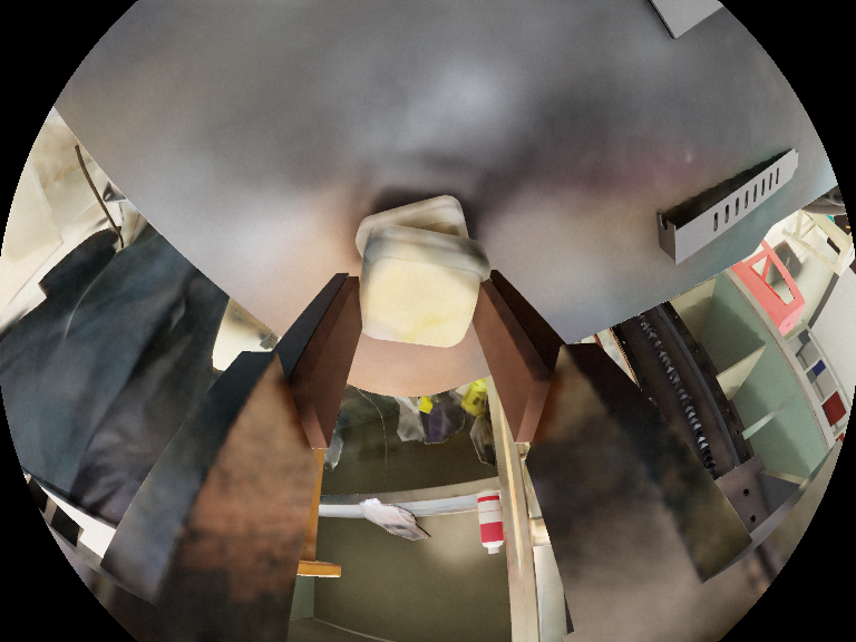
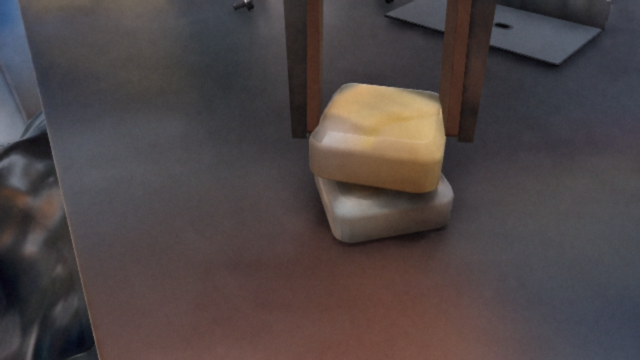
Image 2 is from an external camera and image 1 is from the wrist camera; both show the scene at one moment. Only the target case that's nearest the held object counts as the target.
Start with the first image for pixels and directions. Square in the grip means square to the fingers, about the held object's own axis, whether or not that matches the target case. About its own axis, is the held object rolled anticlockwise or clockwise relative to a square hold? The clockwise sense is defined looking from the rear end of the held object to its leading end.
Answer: clockwise

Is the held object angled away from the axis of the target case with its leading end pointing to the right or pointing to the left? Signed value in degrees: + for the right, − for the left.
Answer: -1

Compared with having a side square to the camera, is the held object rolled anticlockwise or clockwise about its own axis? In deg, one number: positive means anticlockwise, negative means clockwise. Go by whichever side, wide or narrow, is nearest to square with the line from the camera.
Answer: -13

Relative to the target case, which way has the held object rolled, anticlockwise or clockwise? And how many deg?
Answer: 27° clockwise

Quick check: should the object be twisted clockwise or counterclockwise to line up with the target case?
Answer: counterclockwise

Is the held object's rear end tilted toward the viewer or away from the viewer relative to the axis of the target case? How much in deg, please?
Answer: 3° toward

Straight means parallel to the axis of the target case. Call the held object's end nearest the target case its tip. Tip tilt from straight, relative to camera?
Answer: 3° away from the camera.

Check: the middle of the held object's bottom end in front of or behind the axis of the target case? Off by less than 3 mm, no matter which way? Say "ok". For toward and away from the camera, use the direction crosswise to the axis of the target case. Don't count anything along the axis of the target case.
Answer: ok

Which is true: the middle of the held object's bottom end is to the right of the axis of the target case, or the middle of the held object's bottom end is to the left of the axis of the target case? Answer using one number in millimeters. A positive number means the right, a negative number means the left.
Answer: 0
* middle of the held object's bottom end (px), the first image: [419, 278]
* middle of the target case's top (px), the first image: [419, 270]
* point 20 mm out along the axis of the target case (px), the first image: [420, 316]
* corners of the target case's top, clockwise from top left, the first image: [355, 243], [457, 216], [475, 295], [390, 313]
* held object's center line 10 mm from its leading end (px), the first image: [419, 300]
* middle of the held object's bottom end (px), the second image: [380, 152]
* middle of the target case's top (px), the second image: [380, 161]
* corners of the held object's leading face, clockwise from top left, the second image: [336, 117], [446, 130], [437, 198], [304, 178]
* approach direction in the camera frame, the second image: [0.02, 0.79, 0.62]
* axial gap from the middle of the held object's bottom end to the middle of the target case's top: 3 mm
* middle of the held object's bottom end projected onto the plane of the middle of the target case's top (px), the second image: [380, 162]
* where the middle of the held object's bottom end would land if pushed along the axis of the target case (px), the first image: [418, 271]

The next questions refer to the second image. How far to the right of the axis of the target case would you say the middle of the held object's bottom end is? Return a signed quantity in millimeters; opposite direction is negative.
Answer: 0
